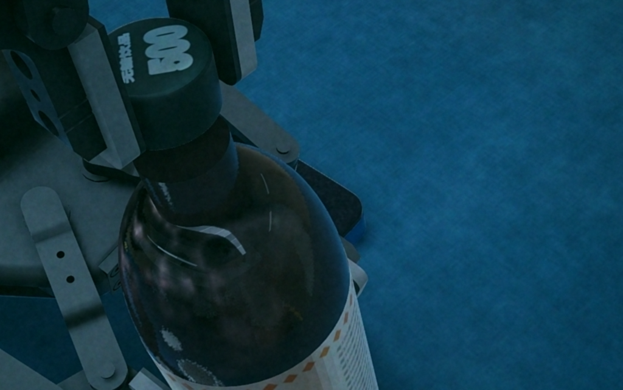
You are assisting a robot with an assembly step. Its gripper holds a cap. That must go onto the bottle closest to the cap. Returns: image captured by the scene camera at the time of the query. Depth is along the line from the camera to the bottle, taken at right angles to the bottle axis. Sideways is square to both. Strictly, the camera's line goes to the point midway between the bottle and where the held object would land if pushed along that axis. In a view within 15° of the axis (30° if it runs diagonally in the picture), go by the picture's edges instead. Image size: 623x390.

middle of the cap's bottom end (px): [163, 106]
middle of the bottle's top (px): [180, 144]
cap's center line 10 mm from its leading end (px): [153, 74]
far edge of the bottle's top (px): [167, 112]
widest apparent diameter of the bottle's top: 102 px
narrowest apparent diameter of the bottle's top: 70 px
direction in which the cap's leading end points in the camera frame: [0.08, 0.64, 0.77]
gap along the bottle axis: 8 mm
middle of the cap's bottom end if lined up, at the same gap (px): [170, 119]
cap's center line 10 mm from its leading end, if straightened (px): [150, 75]
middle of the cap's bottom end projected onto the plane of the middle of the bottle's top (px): [173, 131]

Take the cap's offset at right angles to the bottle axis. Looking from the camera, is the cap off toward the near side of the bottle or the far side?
Far side

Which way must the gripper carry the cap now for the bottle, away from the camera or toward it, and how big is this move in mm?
Toward the camera, 5 mm.

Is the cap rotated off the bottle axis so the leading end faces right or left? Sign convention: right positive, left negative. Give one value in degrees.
-4.5
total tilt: 4.8°
